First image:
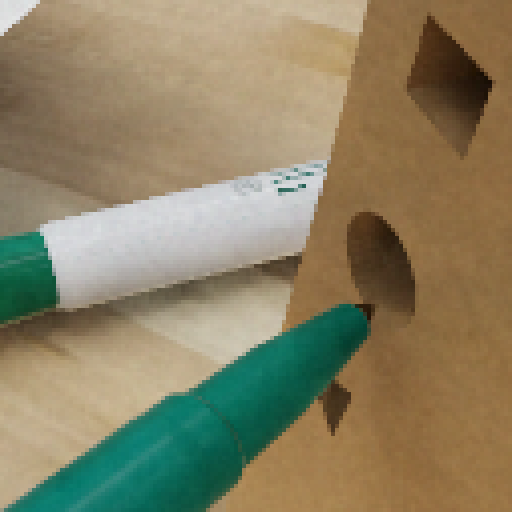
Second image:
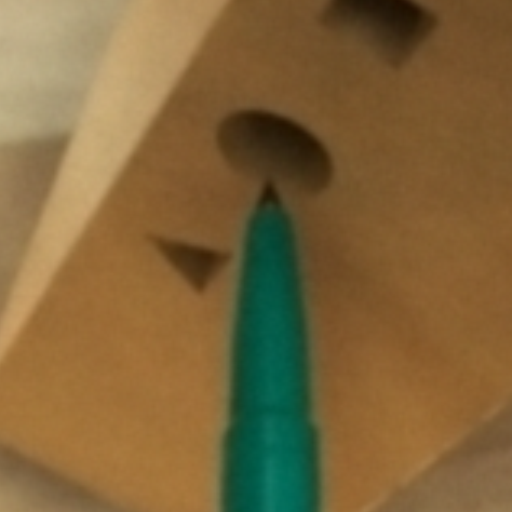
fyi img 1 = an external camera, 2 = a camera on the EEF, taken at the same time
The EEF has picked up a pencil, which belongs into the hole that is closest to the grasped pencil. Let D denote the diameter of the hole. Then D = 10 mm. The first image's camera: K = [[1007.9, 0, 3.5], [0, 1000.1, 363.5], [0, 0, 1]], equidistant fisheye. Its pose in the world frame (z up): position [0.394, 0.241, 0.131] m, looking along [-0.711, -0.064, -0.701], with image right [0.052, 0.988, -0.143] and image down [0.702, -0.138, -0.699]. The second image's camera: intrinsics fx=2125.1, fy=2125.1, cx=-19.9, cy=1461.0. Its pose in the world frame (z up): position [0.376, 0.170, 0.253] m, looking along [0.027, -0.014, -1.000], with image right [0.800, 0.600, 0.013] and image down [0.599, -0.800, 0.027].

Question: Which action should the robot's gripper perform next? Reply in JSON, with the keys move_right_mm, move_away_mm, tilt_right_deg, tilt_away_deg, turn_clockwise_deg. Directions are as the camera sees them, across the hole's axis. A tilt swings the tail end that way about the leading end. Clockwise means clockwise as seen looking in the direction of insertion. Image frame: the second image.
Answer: {"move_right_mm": -0.4, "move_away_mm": -3.3, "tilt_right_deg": -21, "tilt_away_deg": 5, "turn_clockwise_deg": 0}
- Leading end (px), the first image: [374, 303]
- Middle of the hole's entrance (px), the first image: [379, 271]
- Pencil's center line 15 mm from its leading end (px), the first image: [259, 395]
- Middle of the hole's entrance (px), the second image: [274, 154]
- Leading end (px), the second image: [269, 181]
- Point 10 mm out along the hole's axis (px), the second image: [228, 270]
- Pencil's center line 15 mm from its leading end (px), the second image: [269, 360]
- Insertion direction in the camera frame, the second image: [0.37, -0.93, -0.02]
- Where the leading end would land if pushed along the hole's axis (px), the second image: [270, 178]
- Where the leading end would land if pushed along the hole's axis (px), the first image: [376, 303]
